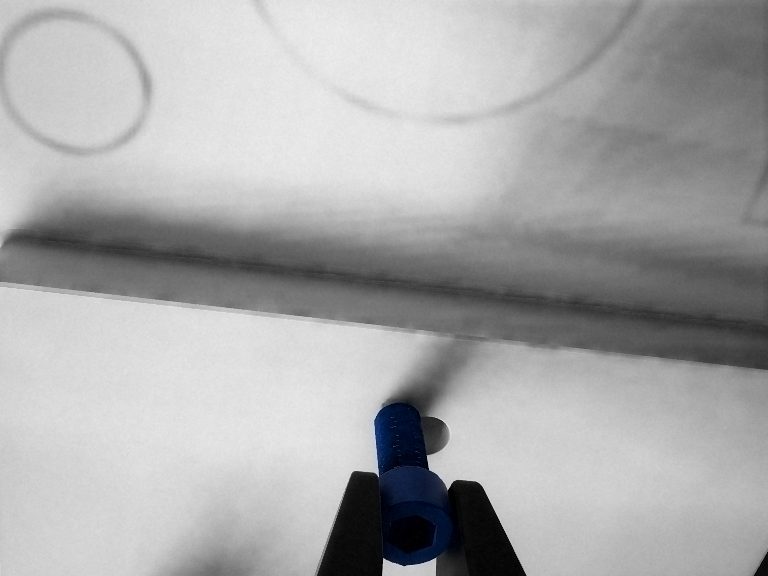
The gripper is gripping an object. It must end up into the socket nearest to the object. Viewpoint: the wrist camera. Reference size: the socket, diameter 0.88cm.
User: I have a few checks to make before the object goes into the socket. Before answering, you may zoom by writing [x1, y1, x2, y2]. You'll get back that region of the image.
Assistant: [300, 320, 540, 560]
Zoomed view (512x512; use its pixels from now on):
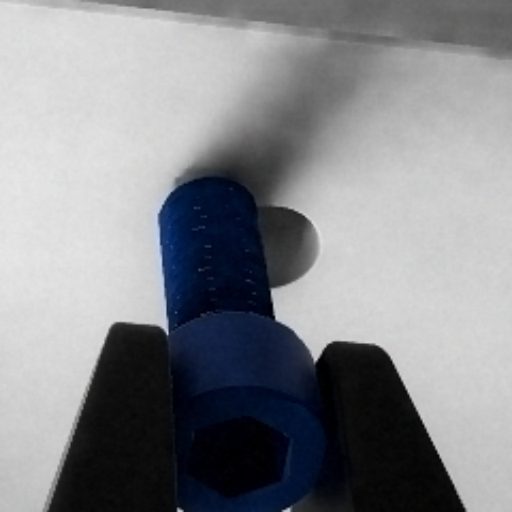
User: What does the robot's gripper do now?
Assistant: Tilt the object's tail end 5° further from the camera, pivoting on its leading end. Move the object 4.4 mm to the right and 5.1 mm further from the camera. Then push it straight in.
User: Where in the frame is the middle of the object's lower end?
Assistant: (207, 213)
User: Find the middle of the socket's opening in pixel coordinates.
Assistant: (265, 248)
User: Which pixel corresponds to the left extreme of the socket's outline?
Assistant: (211, 255)
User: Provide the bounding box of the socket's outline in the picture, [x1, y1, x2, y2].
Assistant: [211, 207, 319, 288]
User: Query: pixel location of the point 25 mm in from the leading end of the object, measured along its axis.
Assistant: (234, 423)
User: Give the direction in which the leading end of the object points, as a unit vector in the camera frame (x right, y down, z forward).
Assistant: [-0.06, -0.46, 0.88]
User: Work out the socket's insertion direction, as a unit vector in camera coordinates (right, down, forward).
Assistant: [-0.05, -0.54, 0.84]
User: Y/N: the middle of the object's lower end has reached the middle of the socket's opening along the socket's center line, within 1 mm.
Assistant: yes
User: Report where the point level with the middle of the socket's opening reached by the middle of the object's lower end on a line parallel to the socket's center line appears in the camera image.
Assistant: (207, 208)
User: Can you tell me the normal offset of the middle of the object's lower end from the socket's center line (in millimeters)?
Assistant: 6.7 mm
